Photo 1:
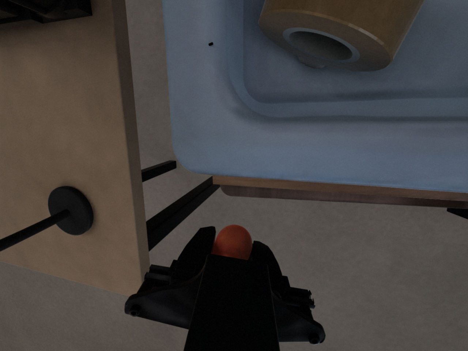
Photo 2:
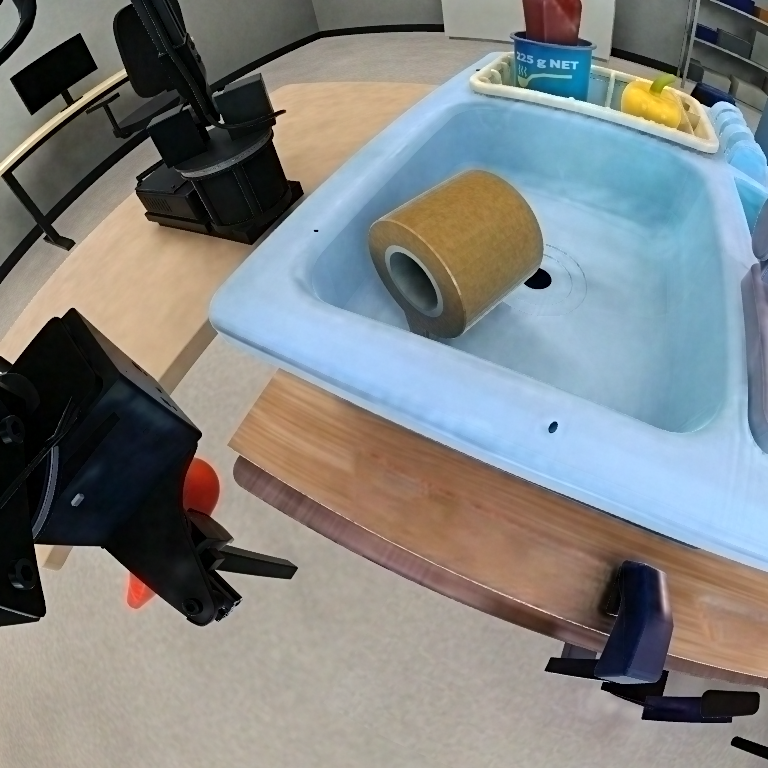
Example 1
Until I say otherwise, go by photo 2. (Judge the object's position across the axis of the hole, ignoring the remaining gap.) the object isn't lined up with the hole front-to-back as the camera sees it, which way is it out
back, away from the camera
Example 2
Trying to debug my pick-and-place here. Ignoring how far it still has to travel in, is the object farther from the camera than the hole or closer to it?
Farther
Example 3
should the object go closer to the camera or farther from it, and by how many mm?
closer to the camera, 10.9 mm
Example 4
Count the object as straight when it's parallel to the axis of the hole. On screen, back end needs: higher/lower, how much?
Higher, 17°
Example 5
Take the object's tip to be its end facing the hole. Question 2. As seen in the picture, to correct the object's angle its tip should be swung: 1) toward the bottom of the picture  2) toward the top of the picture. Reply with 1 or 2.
1
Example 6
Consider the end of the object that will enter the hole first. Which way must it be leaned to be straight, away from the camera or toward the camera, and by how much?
Away from the camera, 21°
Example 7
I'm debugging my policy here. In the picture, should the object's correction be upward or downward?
Upward
